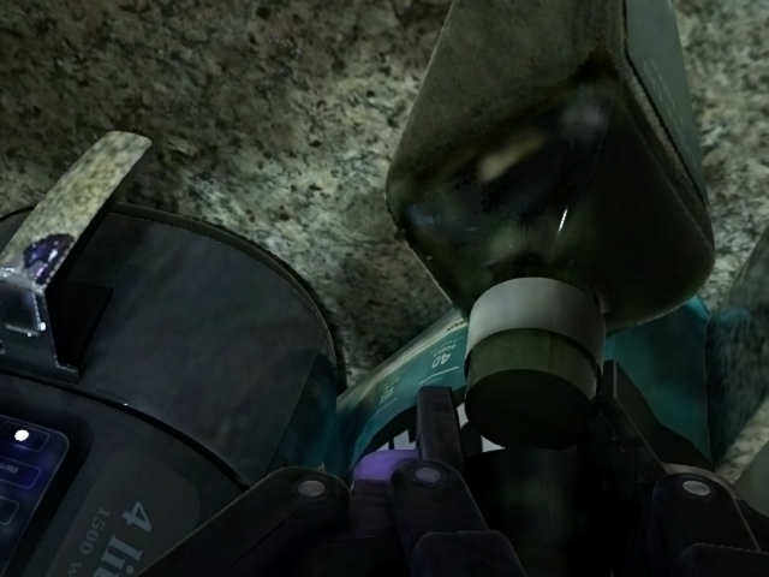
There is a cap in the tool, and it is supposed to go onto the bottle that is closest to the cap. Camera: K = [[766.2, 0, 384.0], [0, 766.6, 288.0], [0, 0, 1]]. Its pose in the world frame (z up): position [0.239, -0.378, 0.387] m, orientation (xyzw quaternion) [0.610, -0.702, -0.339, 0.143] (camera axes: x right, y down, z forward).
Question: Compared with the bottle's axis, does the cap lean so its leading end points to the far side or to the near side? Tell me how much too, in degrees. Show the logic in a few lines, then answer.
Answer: If it were straight, the cap would be seen about 55° from end-on
It's seen about 68° from end-on
Its tail end leans 68 - 55 = 13° to the far side, so its leading end points to the near side
Final answer: Near side, 13 degrees

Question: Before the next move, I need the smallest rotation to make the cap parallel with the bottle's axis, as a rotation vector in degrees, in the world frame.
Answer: [-6, 15, 0]

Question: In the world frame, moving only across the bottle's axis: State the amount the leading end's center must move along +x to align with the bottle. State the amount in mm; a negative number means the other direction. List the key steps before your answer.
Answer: Move right ≈ -0.1 mm, along [-0.16, -0.99, 0.00]
Move to the far side ≈ -2.2 mm, along [-0.99, 0.16, 0.00]
x: -0.1 × -0.16 + -2.2 × -0.99 = 2.2 mm
Final answer: 2.2

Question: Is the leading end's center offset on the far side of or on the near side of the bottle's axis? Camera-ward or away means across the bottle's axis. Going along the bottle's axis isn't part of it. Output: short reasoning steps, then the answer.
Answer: Leading end at [522, 479], bottle at [527, 413]
Gap along the axis ≈ 15.2 mm
Pushed straight on, it lands at [527, 420]
Its miss has a component of 6.7 px to the far side
Scale that way ≈ 3.04 px/mm
Offset = 6.7 / 3.04 = 2.2 mm
Final answer: Far side

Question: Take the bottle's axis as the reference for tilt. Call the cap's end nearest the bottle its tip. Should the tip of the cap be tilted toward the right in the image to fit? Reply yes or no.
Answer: yes

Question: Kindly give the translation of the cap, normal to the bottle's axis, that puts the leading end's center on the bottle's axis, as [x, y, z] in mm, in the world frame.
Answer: [2.2, -0.2, 0.0]

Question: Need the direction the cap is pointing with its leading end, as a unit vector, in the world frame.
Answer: [0.25, 0.11, -0.96]
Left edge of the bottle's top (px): [463, 405]
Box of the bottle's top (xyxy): [463, 369, 594, 453]
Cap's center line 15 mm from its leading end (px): [526, 555]
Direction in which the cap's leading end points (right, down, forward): [0.05, -0.81, 0.58]
